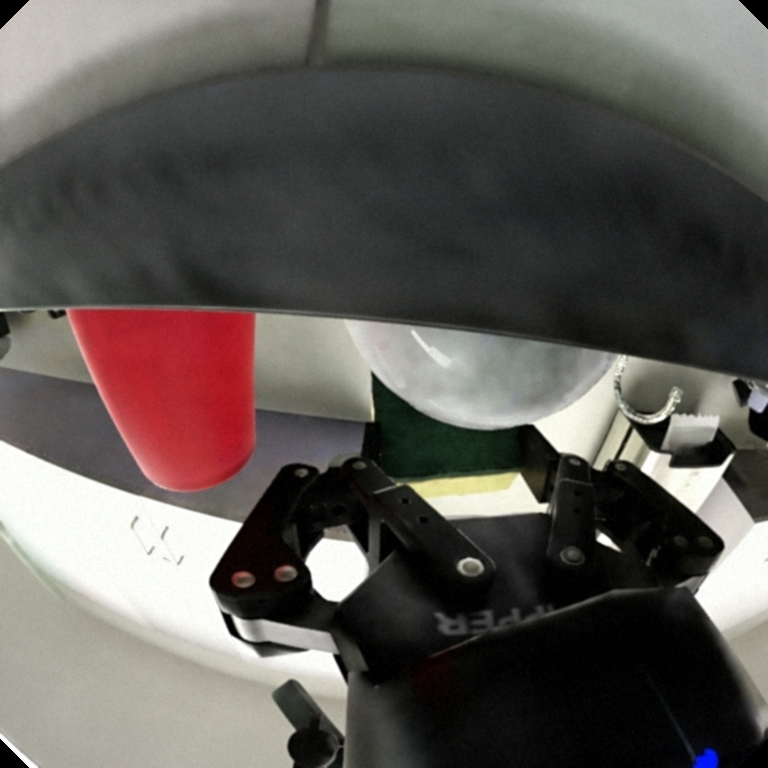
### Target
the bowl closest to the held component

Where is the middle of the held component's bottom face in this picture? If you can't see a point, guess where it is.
[445, 404]
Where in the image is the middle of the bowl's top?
[466, 386]
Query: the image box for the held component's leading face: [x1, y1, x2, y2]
[369, 352, 535, 477]
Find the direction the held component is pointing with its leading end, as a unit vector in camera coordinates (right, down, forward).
[0.04, -0.70, -0.71]
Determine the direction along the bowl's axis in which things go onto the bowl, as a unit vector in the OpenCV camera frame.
[0.07, -0.87, -0.49]
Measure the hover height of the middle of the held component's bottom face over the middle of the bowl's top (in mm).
19
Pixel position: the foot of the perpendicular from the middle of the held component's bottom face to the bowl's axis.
[459, 421]
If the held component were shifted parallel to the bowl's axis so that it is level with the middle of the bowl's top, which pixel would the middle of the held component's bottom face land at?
[452, 370]
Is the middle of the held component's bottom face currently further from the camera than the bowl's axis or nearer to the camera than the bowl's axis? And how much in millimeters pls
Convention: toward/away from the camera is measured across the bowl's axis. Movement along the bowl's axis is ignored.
13 mm further
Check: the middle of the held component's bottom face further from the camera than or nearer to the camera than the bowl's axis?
further
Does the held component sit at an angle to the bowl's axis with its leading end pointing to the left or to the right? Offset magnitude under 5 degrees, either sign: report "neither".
neither
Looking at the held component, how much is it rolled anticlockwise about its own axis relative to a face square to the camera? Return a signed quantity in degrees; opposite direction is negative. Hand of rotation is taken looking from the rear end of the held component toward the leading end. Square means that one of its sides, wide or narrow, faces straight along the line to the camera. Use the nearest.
-21
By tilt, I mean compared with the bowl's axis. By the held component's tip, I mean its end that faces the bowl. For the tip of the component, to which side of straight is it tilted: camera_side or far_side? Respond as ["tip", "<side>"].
["tip", "camera_side"]
